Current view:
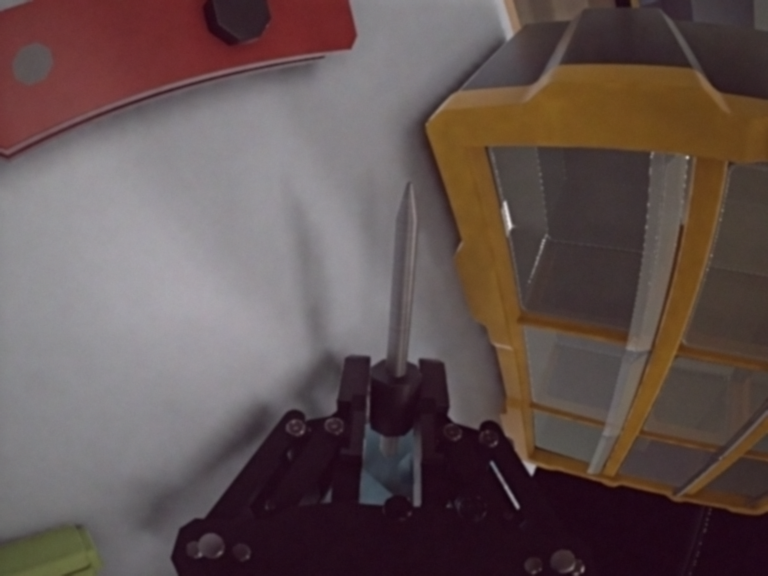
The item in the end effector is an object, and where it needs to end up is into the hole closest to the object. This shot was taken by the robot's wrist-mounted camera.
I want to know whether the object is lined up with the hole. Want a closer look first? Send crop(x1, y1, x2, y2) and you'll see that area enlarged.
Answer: crop(290, 260, 520, 490)
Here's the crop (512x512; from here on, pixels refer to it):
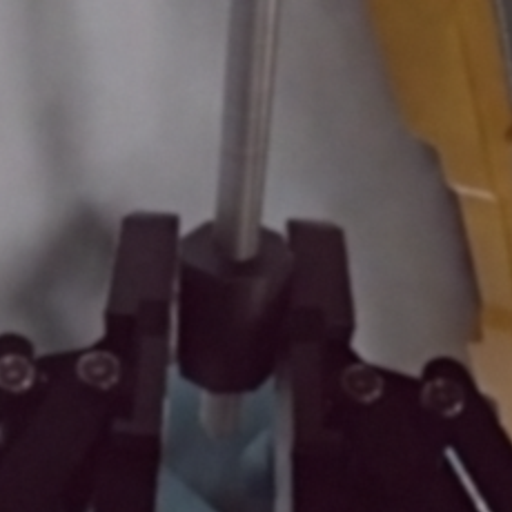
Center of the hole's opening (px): (299, 463)
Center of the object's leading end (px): (219, 433)
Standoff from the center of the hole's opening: 5 mm
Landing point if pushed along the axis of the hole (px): (221, 453)
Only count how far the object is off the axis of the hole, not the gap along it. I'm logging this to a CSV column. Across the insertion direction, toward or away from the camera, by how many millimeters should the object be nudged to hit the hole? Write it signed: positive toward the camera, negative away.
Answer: 4
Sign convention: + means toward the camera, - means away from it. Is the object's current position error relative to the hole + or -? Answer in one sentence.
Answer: The error is -.
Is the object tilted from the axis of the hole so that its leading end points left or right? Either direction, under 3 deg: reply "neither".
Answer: Left
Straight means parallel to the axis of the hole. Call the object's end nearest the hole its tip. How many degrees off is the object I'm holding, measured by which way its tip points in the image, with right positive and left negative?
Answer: -8°
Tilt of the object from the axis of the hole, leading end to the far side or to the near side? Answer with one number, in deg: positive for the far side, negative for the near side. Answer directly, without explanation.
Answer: +1
